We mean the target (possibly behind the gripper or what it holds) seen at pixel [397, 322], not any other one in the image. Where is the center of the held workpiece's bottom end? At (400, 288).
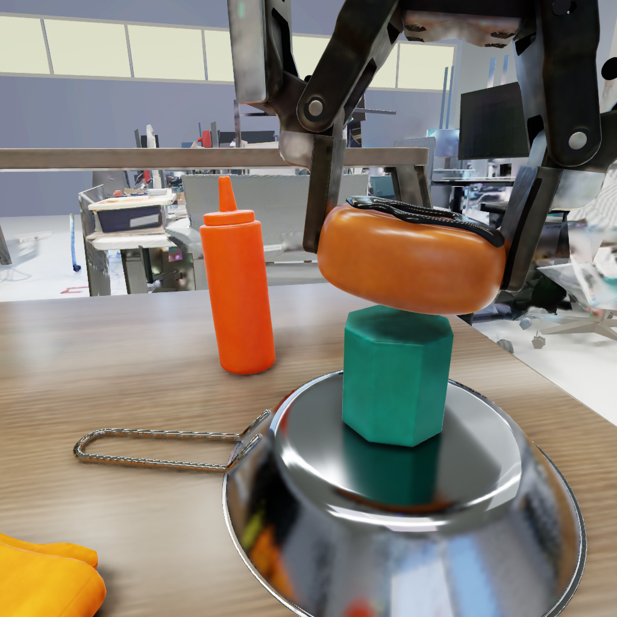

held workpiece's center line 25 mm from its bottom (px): (416, 217)
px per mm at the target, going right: 2.8
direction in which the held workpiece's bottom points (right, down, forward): [-0.13, 0.92, 0.36]
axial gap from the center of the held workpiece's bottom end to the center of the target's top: 13 mm
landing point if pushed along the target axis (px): (397, 321)
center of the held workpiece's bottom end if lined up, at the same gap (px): (399, 288)

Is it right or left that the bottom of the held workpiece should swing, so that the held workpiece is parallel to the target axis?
right

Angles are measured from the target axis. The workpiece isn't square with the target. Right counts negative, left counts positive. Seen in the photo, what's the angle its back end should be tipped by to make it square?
8°

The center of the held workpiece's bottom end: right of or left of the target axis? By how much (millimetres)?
0 mm

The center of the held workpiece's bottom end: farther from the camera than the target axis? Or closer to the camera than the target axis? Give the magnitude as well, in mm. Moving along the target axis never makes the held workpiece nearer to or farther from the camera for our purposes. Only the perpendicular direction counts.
0 mm
